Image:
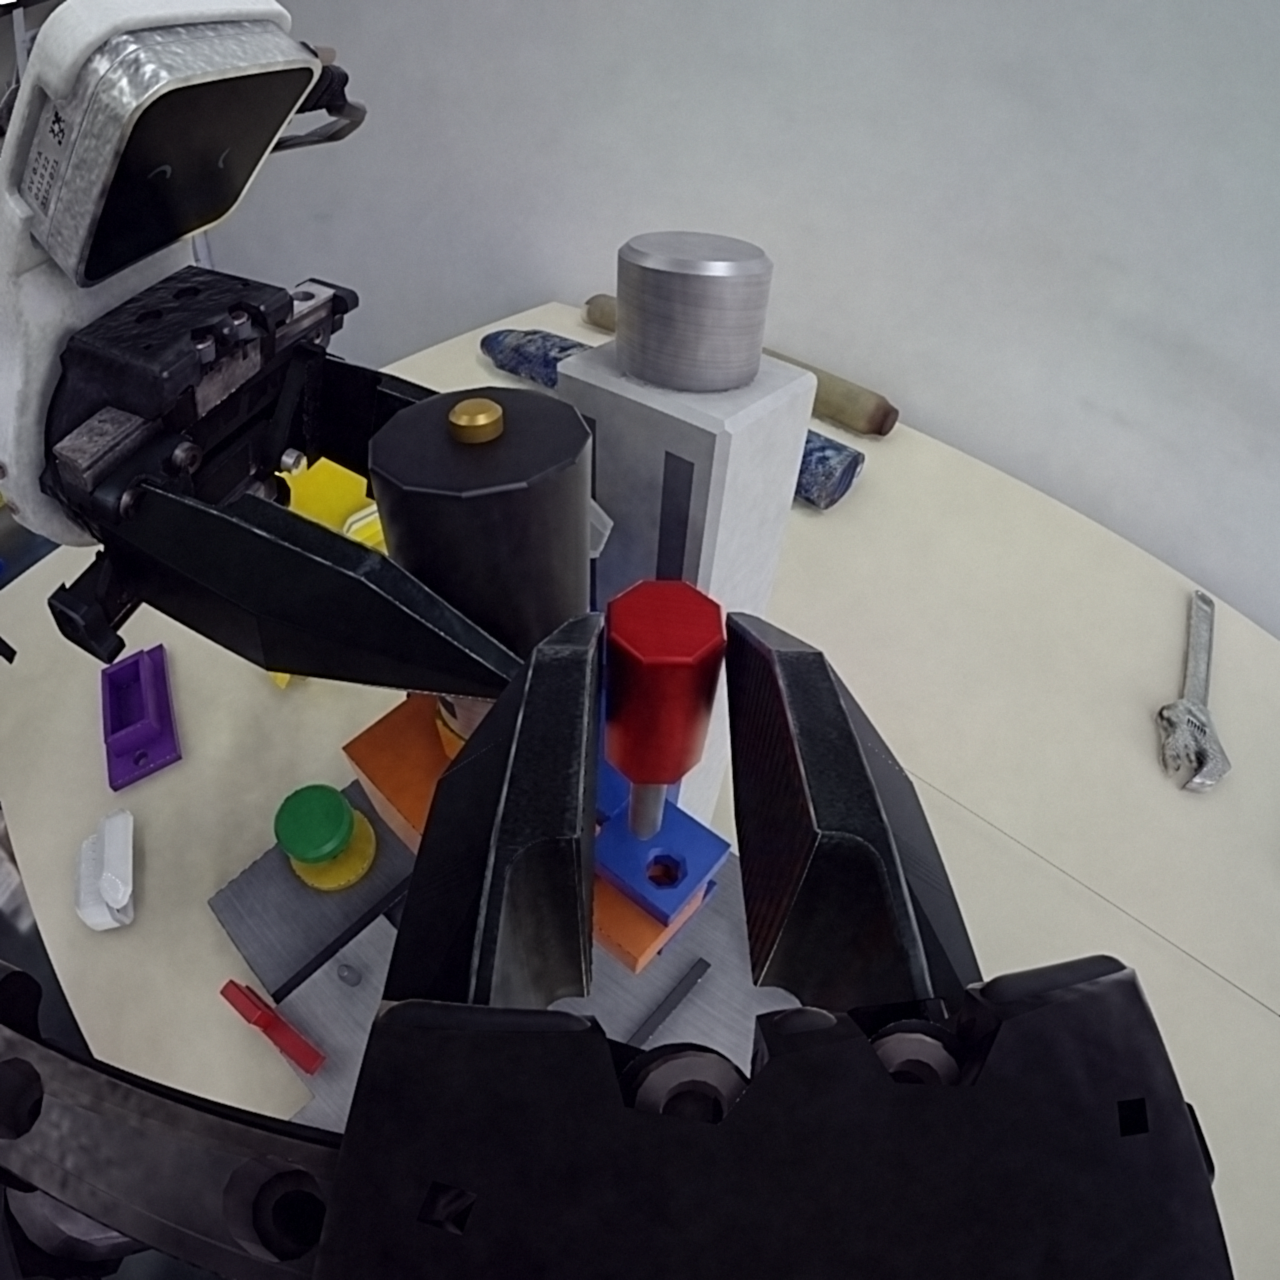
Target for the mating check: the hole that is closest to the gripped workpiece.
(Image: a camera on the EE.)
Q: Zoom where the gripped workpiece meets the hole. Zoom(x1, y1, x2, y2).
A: zoom(540, 770, 710, 940)
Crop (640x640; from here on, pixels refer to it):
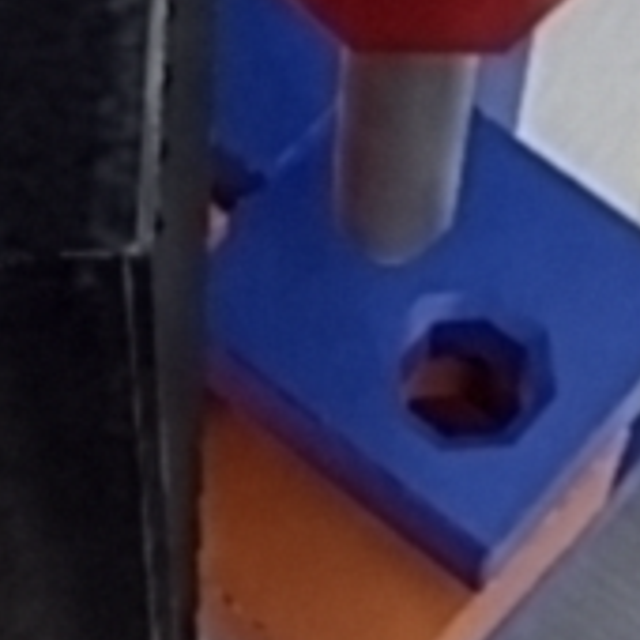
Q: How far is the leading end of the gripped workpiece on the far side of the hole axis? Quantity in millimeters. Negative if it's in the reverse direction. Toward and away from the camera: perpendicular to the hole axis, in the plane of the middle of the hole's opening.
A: +2.5
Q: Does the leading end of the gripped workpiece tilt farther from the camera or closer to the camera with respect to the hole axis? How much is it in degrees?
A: 1° farther
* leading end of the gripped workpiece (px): [388, 243]
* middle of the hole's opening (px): [467, 369]
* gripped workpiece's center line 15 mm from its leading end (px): [402, 113]
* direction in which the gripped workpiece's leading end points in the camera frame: [-0.04, 0.67, 0.74]
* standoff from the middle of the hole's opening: 9.9 mm
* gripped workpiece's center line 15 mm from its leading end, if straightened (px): [401, 109]
